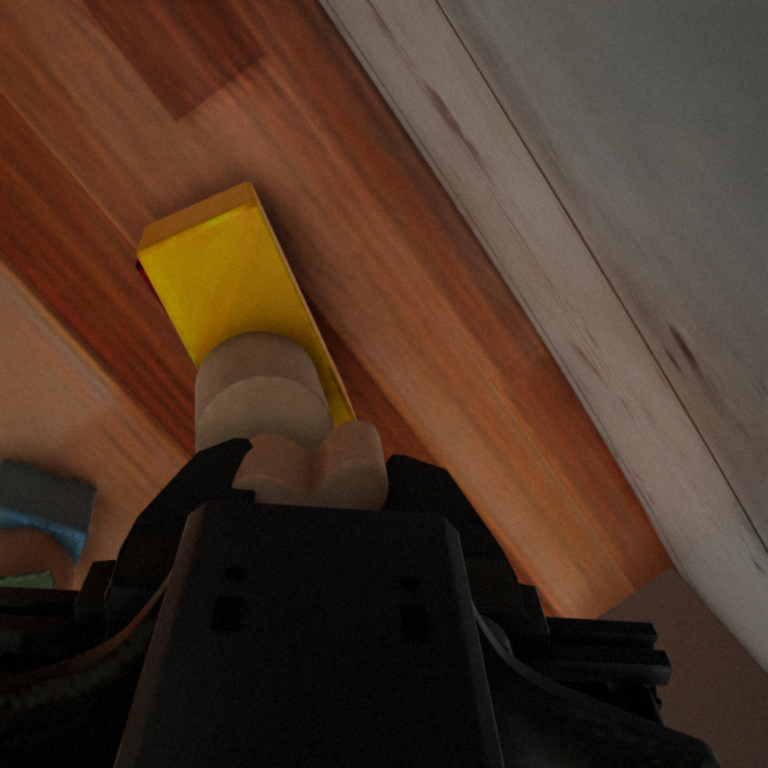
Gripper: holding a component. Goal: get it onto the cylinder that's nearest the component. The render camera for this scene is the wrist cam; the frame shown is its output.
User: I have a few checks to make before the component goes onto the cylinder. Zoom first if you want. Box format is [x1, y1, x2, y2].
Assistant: [130, 310, 560, 740]
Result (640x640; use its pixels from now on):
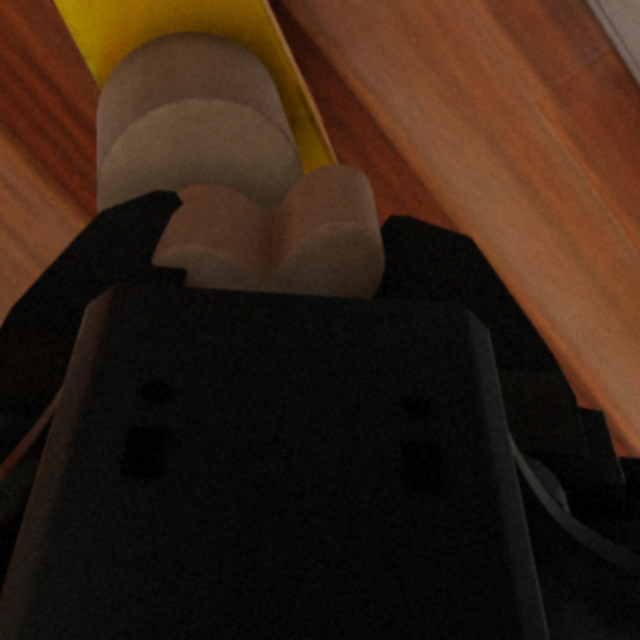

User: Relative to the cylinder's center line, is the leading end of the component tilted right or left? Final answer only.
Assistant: right

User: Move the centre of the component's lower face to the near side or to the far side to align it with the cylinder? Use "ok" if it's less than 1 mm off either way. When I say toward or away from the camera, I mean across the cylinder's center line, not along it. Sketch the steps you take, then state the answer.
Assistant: Leading end at (283, 271), cylinder at (202, 195)
Gap along the axis ≈ 16.6 mm
Pushed straight on, it lands at (268, 215)
Its miss has a component of 33.9 px to the far side
Scale that way ≈ 6.57 px/mm
Offset = 33.9 / 6.57 = 5.2 mm
Final answer: near side

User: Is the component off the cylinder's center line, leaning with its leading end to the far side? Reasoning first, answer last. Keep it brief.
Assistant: If it were straight, the component would be seen about 29° from end-on
It's seen about 19° from end-on
Its tail end leans 29 - 19 = 10° to the near side, so its leading end points to the far side
Final answer: yes

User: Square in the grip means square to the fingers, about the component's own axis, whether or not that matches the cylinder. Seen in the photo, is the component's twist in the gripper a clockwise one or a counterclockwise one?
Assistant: It's a counterclockwise twist.

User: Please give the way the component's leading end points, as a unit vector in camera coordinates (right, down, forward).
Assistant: [-0.05, -0.21, 0.98]

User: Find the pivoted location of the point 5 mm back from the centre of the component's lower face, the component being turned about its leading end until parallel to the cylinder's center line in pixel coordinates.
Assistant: (288, 290)
